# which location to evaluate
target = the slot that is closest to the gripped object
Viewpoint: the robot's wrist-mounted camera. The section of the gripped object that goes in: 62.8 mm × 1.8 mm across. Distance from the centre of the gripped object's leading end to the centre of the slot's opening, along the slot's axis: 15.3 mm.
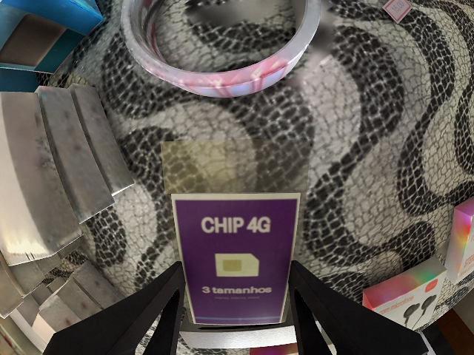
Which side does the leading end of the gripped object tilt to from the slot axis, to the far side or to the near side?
Far side
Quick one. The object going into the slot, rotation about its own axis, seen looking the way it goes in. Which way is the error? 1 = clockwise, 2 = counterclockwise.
2
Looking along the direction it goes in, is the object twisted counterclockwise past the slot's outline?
Yes.
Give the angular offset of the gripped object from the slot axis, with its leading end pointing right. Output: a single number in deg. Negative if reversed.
-11
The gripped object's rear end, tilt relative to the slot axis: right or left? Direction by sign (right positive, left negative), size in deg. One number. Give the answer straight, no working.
11
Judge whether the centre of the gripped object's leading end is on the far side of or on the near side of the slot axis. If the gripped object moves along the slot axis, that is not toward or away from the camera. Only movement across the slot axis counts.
Near side
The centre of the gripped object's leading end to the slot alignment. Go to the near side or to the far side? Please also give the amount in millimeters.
Far side, 9 mm
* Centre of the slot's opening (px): [238, 327]
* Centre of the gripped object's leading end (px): [237, 324]
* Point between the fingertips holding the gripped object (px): [236, 270]
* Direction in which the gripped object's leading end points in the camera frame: [0.01, 0.96, 0.27]
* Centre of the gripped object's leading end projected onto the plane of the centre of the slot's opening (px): [242, 336]
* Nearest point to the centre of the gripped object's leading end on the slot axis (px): [233, 314]
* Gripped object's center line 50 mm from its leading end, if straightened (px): [216, 267]
